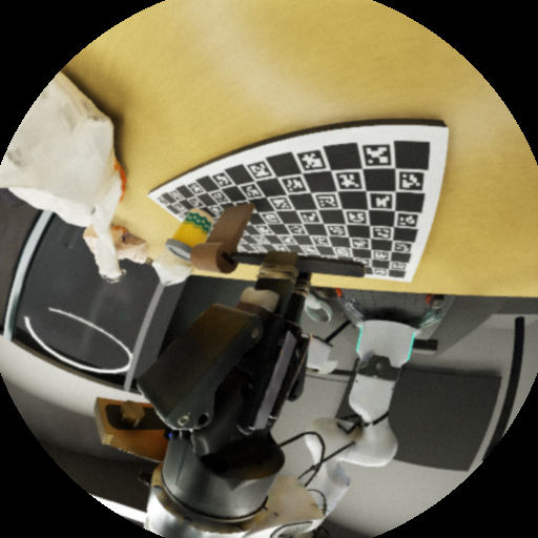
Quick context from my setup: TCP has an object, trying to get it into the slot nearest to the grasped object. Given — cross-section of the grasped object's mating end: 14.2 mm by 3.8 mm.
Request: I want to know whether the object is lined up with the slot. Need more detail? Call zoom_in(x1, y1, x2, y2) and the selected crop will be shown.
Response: zoom_in(190, 190, 300, 300)
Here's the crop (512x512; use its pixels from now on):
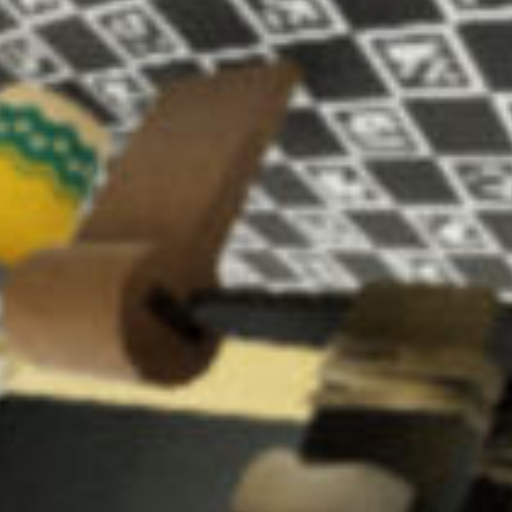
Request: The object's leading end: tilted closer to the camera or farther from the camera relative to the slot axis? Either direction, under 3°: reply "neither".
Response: neither
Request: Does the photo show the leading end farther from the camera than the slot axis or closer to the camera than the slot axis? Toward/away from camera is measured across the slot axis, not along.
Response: Farther
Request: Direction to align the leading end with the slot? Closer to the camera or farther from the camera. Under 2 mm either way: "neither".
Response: Closer
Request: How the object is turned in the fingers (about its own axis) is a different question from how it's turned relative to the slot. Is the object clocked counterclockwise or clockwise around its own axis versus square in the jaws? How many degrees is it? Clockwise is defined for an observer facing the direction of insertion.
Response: 5° clockwise
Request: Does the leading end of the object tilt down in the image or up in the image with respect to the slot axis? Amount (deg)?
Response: 1° up
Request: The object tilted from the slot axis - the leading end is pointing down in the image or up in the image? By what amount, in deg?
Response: 1° up
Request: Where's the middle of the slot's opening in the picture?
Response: (175, 315)
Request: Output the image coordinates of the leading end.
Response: (201, 313)
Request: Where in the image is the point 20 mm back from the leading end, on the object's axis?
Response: (282, 320)
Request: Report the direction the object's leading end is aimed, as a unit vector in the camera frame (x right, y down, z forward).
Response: [-0.79, -0.10, 0.61]
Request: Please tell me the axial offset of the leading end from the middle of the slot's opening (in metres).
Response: 0.0014
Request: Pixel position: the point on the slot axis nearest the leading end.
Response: (181, 316)
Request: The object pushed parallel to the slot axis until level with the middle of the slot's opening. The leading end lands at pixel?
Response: (196, 312)
